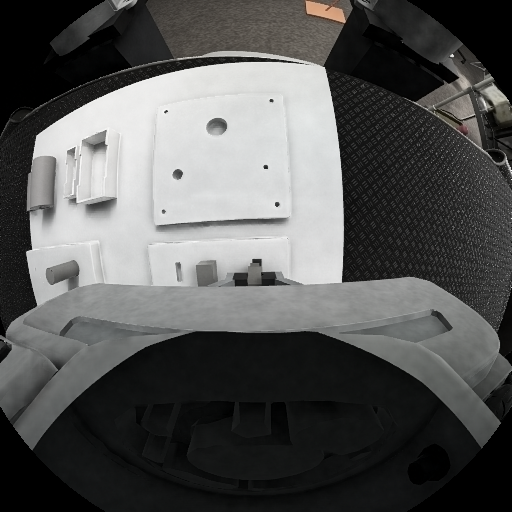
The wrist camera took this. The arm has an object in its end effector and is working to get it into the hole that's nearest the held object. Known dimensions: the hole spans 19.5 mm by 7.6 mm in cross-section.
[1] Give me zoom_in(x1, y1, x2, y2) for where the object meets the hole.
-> zoom_in(210, 210, 310, 310)
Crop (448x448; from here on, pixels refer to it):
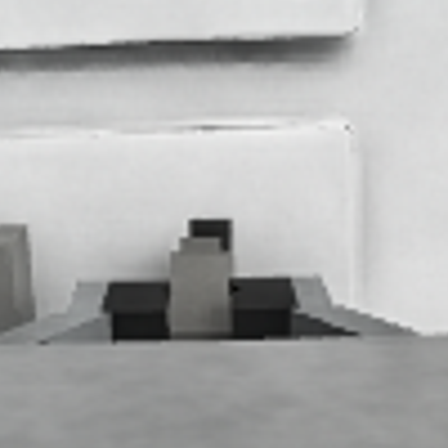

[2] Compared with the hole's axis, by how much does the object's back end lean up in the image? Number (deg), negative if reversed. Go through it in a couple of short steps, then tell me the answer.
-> Leading end at (200, 286)
10 mm back along its center line: (200, 312)
If it were straight, that would be at (200, 302)
The difference has a component of 10.7 px down in the image
At about 5.88 px/mm, that's 10.7 / 5.88 = 1.8 mm
Its back end leans asin(1.8 / 10) = 10° that way, so its leading end points up in the image
=> -10

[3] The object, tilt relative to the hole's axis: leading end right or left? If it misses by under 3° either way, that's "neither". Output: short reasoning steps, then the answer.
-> Leading end at (200, 286)
10 mm back along its center line: (200, 312)
If it were straight, that would be at (200, 302)
The difference has a component of 0.1 px left
At about 6.14 px/mm, that's 0.1 / 6.14 = 0.0 mm
Its back end leans asin(0.0 / 10) = 0° that way
=> neither

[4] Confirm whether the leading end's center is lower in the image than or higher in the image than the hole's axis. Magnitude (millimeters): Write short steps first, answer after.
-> Leading end at (200, 286), hole at (212, 273)
Gap along the axis ≈ 1.9 mm
Pushed straight in, it lands at (200, 283)
Its miss has a component of 10.0 px down in the image
Scale that way ≈ 5.53 px/mm
Offset = 10.0 / 5.53 = 1.8 mm
=> 1.8 mm lower

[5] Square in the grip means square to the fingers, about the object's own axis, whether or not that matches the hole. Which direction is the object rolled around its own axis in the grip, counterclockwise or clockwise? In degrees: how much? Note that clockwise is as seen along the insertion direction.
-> 2° clockwise

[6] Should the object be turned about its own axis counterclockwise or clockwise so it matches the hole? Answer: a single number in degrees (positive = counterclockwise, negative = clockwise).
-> 3

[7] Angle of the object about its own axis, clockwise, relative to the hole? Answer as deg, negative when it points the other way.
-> 3

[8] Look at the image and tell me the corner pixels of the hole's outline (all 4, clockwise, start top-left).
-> (188, 219), (232, 217), (235, 325), (193, 327)

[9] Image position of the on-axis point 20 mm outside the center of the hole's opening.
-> (215, 305)

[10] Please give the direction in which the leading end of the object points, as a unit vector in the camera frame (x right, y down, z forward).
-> [-0.01, -0.35, 0.94]

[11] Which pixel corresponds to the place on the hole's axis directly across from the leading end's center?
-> (212, 276)
